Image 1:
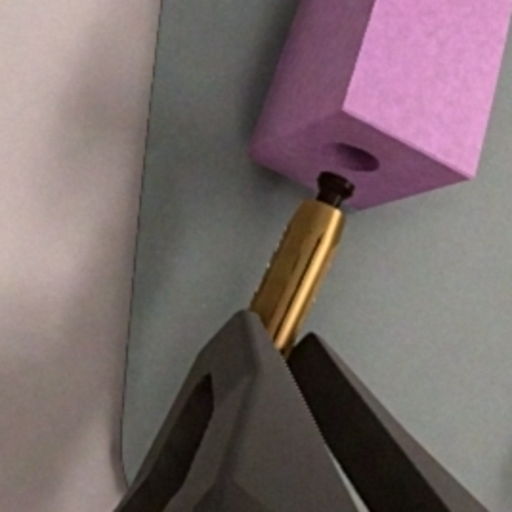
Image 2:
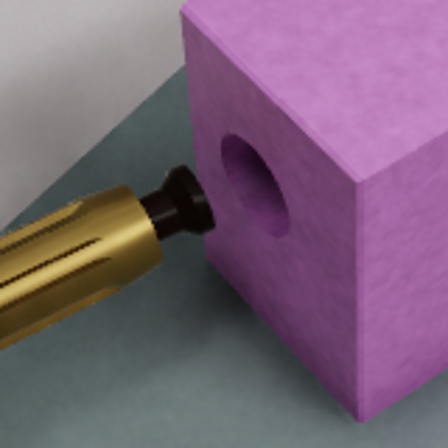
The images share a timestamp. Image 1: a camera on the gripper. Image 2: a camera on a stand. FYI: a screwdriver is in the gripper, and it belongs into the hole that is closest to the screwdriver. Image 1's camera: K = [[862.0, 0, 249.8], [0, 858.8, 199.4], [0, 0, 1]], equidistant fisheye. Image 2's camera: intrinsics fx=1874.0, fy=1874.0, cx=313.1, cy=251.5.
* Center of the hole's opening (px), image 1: (349, 157)
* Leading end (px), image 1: (337, 180)
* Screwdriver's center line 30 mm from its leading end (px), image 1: (274, 318)
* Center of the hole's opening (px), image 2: (254, 186)
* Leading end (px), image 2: (199, 195)
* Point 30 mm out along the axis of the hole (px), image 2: (17, 323)
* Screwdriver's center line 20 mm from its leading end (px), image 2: (31, 278)
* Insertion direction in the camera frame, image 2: [0.80, -0.48, 0.36]
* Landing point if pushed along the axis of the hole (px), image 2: (245, 169)
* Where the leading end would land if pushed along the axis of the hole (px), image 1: (346, 152)
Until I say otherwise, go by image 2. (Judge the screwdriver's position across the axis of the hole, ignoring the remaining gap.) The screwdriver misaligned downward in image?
No
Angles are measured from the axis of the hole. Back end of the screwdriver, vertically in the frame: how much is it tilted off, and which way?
3.7°, up
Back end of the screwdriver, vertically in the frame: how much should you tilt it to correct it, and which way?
3.7°, down
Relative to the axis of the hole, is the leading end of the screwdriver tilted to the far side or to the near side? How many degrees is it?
Near side, 5.7°
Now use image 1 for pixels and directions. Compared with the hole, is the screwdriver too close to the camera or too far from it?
Too close
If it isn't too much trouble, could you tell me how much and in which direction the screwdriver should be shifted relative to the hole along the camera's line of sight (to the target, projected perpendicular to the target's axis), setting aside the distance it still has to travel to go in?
1.9 mm away from the camera
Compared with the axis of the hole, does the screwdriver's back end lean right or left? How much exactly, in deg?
Left, 6.8°
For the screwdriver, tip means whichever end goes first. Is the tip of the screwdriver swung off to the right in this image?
Yes.
